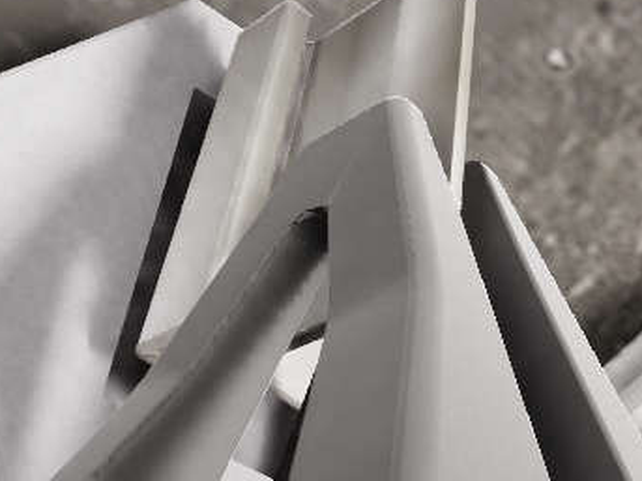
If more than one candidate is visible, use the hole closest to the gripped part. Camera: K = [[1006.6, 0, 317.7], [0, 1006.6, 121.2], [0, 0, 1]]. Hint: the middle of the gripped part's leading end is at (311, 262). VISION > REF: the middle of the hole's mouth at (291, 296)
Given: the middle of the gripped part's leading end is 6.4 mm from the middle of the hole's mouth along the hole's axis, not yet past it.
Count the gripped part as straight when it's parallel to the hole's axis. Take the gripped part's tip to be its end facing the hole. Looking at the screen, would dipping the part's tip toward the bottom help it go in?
Yes

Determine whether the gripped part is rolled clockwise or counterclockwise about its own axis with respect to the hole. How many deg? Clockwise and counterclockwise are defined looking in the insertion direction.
0°

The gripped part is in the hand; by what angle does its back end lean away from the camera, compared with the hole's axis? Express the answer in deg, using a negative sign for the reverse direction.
1

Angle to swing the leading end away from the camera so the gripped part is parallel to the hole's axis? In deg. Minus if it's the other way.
1

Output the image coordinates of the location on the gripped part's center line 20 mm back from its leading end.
(414, 213)

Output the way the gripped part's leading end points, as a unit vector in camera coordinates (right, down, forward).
[-0.70, 0.41, 0.58]

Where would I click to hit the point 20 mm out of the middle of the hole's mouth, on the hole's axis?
(378, 233)

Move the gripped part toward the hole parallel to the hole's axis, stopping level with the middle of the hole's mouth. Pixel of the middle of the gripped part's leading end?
(285, 281)
